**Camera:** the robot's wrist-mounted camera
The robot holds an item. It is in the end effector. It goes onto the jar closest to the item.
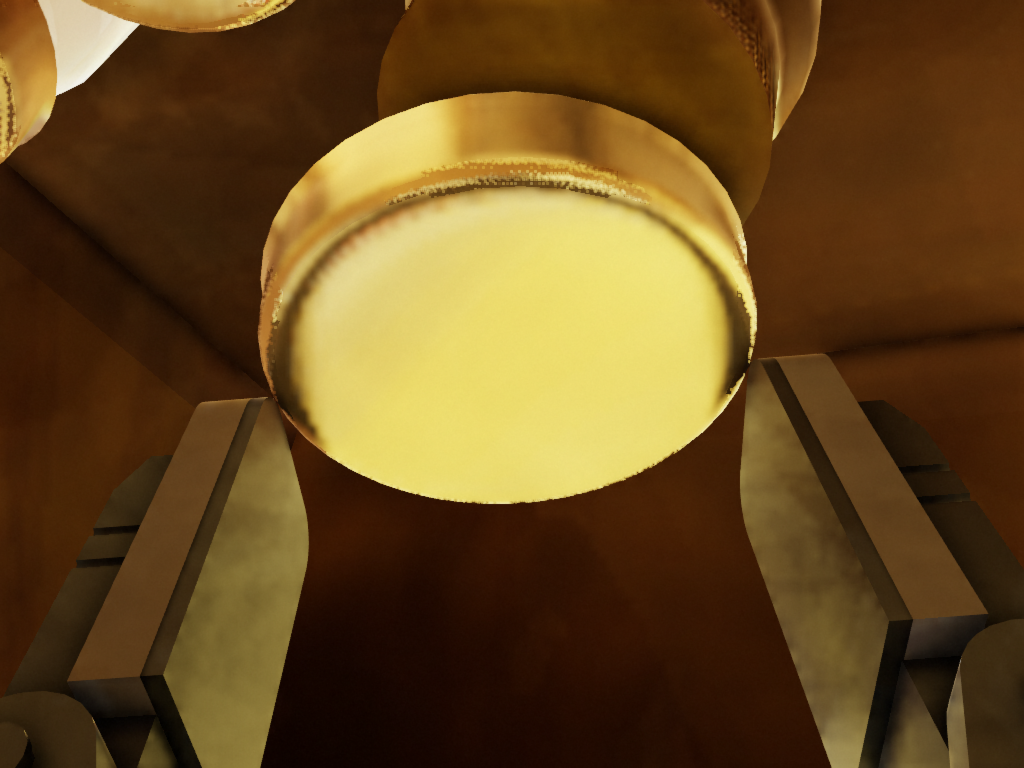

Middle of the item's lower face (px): [506, 299]
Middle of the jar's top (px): [566, 145]
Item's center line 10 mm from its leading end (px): [510, 368]
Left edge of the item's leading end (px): [261, 263]
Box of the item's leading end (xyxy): [262, 87, 745, 442]
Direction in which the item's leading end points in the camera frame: [-0.05, -0.76, 0.65]
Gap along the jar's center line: 14.7 mm
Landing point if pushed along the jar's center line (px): [536, 212]
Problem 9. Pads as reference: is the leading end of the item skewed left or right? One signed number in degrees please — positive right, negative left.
0
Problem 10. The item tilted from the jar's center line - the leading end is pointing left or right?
Left
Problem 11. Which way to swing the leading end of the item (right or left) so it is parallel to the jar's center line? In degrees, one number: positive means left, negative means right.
-16
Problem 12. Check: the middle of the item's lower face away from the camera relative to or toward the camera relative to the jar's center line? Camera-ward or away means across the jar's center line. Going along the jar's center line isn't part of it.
Away
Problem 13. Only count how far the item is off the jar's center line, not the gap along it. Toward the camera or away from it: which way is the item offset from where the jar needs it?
Away
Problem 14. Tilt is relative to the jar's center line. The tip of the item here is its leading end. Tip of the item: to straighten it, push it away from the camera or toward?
Toward
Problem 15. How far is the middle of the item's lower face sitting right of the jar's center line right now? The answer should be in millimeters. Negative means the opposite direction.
-0.8
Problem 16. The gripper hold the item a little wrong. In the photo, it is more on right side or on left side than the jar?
Left side
